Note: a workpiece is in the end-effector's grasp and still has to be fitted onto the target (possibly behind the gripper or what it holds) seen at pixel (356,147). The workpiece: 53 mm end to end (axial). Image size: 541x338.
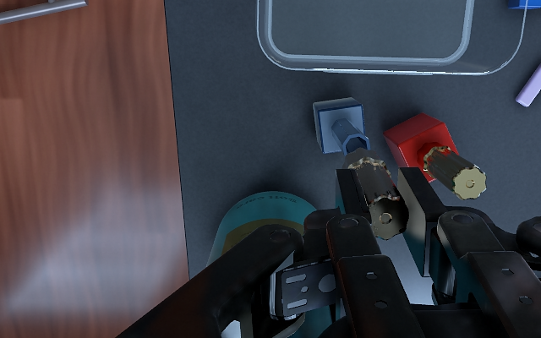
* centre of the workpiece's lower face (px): [361, 166]
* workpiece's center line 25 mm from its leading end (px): [371, 187]
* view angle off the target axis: 14.9°
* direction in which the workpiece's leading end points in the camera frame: [0.03, -0.32, 0.95]
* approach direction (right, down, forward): [0.01, -0.25, 0.97]
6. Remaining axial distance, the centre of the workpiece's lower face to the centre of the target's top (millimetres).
Unclear when looking along the axis: probably 9 to 33 mm. A side view would help.
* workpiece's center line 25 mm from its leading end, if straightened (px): [372, 182]
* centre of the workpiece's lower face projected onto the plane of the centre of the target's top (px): [353, 155]
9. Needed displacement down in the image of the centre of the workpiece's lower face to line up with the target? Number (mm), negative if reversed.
-4
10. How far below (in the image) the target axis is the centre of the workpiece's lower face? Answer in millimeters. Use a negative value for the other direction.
4
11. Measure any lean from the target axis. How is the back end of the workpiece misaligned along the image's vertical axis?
Tilted down
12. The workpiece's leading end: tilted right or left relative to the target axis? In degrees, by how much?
1.1° right
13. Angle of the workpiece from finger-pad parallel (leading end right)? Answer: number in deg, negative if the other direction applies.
-0.4
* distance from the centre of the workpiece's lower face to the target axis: 4 mm
